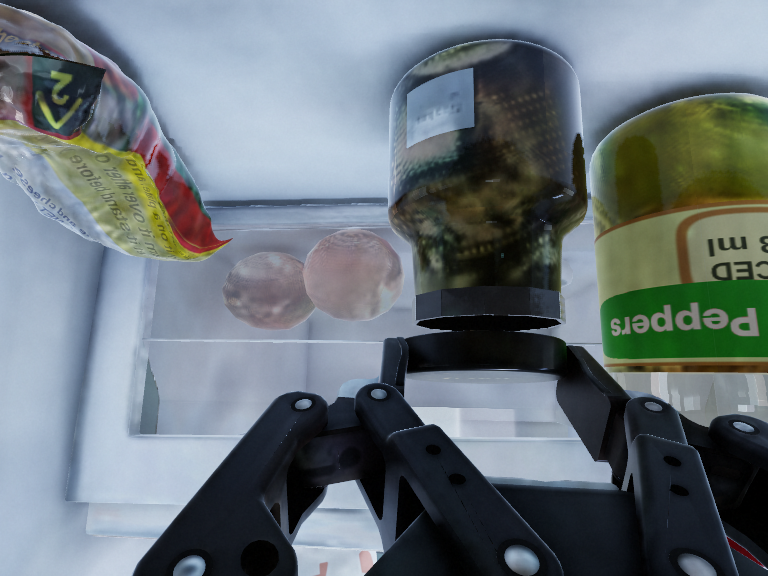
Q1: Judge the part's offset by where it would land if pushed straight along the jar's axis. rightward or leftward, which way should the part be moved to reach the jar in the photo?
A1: rightward
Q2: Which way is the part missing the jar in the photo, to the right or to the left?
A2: It's missing it to the left.
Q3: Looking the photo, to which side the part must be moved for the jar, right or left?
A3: Right
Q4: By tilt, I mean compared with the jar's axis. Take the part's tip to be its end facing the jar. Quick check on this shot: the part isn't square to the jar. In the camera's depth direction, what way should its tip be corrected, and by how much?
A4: Toward the camera, 4°
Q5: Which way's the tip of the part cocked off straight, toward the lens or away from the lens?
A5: Away
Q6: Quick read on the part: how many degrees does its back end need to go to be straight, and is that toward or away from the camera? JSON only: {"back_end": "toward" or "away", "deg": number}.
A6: {"back_end": "away", "deg": 4}
